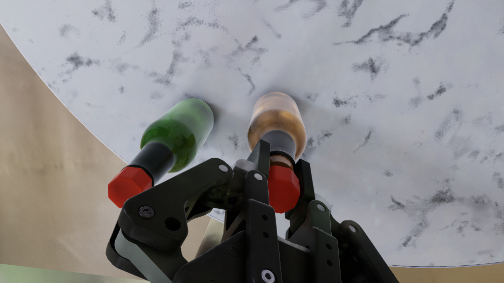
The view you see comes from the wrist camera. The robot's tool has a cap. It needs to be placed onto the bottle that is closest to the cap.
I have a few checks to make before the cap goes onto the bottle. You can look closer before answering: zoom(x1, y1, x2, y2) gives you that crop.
zoom(220, 120, 320, 220)
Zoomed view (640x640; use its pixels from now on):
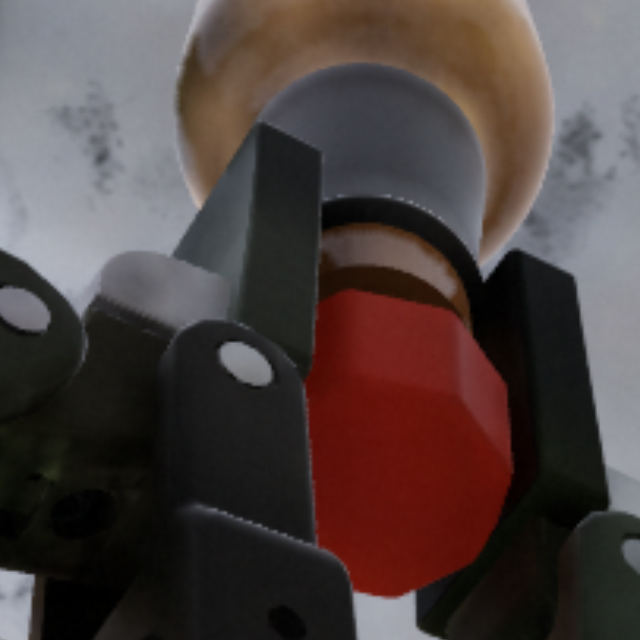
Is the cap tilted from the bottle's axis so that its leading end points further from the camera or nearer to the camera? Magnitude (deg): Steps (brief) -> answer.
If it were straight, the cap would be seen about 26° from end-on
It's seen about 34° from end-on
Its rear end leans 34 - 26 = 8° further from the camera, so its leading end points nearer to the camera
=> 8° nearer
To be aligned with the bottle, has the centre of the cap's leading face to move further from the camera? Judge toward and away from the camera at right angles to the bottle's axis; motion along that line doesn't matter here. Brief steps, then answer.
Leading end at [369, 403], bottle at [367, 365]
Gap along the axis ≈ 4.4 mm
Pushed straight on, it lands at [368, 382]
Its miss has a component of 17.4 px further from the camera
Scale that way ≈ 9.78 px/mm
Offset = 17.4 / 9.78 = 1.8 mm
=> No
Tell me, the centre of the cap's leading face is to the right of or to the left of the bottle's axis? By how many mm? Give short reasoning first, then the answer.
Leading end at [369, 403], bottle at [367, 365]
Gap along the axis ≈ 4.4 mm
Pushed straight on, it lands at [368, 382]
Its miss has a component of 1.4 px to the right
Scale that way ≈ 10.8 px/mm
Offset = 1.4 / 10.8 = 0.1 mm
=> 0.1 mm right
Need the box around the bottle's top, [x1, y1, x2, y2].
[258, 264, 476, 461]
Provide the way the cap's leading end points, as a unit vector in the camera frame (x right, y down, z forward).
[0.05, -0.45, 0.89]
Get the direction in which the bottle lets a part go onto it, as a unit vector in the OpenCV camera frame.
[0.06, -0.32, 0.95]
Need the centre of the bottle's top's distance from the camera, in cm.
19.3 cm
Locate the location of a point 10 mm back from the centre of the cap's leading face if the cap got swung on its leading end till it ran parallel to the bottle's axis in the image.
[371, 454]
